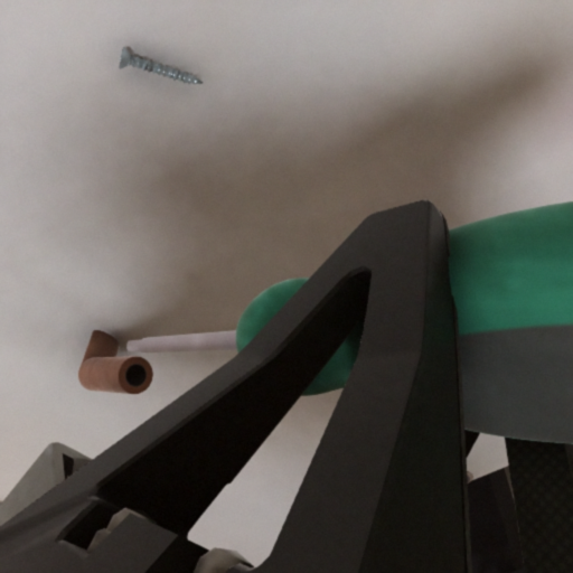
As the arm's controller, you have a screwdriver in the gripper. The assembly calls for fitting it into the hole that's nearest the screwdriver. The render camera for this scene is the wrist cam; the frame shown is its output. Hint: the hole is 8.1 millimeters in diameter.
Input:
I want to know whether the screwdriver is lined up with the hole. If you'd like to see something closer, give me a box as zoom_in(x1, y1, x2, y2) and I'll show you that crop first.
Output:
zoom_in(50, 280, 190, 420)
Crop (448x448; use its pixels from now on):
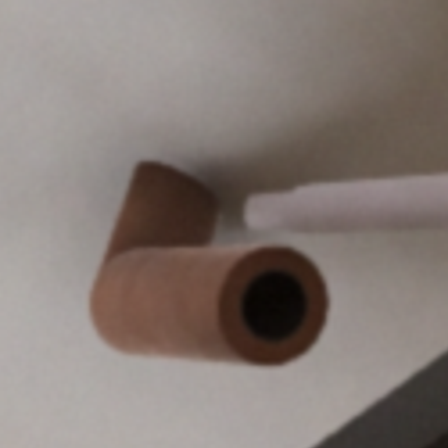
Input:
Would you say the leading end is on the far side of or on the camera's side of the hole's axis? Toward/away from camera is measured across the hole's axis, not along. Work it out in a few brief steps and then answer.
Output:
Leading end at (247, 213), hole at (274, 305)
Gap along the axis ≈ 18.5 mm
Pushed straight in, it lands at (177, 217)
Its miss has a component of 99.1 px towards the camera
Scale that way ≈ 8.15 px/mm
Offset = 99.1 / 8.15 = 12.2 mm
Final answer: Camera's side
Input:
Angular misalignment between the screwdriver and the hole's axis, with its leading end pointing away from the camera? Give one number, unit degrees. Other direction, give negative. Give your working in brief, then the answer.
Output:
If it were straight, the screwdriver would be seen about 25° from end-on
It's seen about 25° from end-on
Its rear end leans 25 - 25 = 0°
Final answer: 0
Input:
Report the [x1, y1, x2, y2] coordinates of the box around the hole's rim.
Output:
[242, 271, 305, 339]
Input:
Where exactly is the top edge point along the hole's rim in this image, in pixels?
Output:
(275, 270)
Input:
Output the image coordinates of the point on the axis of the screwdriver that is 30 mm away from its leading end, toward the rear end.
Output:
(385, 204)
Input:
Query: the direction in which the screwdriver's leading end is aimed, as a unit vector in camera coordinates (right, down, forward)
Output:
[-0.64, 0.11, 0.76]
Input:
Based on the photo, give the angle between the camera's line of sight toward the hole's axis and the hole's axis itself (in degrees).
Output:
26°
